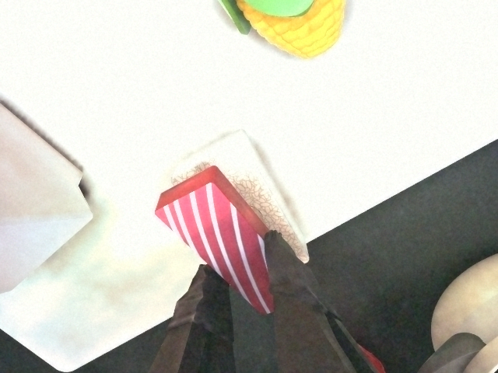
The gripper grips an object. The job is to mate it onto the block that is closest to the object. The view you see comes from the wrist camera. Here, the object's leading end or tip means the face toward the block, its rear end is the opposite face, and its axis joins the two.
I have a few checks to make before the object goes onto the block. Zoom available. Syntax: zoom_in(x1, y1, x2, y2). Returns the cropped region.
zoom_in(60, 70, 350, 360)
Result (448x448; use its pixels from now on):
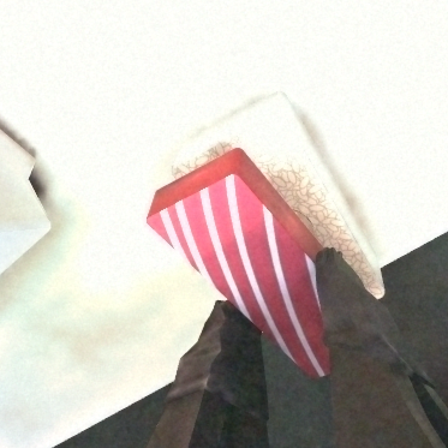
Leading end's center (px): [281, 263]
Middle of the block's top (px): [283, 236]
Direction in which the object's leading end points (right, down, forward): [0.01, -0.61, 0.79]
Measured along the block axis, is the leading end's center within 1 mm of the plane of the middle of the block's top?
No
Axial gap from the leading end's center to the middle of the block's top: 13.9 mm
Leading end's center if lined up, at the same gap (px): [281, 263]
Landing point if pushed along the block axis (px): [283, 236]
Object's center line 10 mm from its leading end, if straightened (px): [280, 285]
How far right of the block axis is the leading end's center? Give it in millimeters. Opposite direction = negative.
0.1
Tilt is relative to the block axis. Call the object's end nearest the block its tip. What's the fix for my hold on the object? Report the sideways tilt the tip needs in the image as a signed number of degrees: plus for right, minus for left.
1.8°
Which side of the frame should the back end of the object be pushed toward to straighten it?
Left
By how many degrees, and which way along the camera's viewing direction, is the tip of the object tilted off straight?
11.9° toward the camera
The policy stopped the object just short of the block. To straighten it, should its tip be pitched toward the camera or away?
Its tip should be pitched away from the camera.
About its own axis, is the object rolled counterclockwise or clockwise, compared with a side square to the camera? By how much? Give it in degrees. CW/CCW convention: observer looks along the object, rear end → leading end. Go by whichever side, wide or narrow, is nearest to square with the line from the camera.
Counterclockwise, 34.0 degrees
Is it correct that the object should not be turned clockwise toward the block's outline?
No
